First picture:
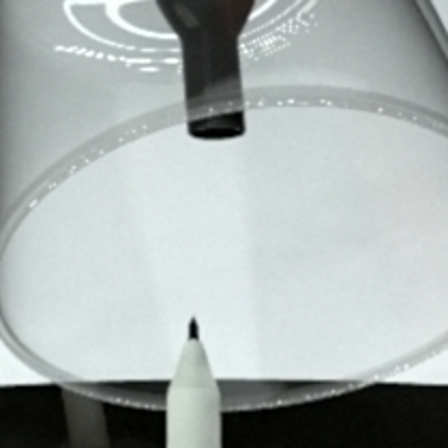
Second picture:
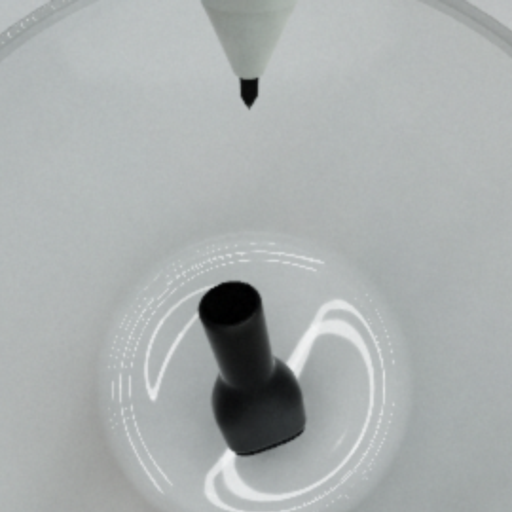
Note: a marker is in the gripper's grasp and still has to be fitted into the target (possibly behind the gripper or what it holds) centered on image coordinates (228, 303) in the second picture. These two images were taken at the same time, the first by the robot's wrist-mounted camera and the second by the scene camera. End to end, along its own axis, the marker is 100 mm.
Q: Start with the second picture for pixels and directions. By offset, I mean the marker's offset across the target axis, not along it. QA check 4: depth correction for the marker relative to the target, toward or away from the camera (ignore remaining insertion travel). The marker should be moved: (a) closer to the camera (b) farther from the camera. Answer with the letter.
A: b
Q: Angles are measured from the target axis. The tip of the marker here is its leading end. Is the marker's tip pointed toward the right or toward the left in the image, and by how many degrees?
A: Toward the left, 7°
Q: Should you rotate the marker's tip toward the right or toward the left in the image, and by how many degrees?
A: Toward the right, 7°
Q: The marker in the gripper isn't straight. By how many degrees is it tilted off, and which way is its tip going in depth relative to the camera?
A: 11°, tip away from the camera
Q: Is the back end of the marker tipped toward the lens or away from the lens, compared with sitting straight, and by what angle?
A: Toward the lens, 11°
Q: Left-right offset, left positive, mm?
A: -8.0 mm
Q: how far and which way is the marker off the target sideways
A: 8.0 mm right
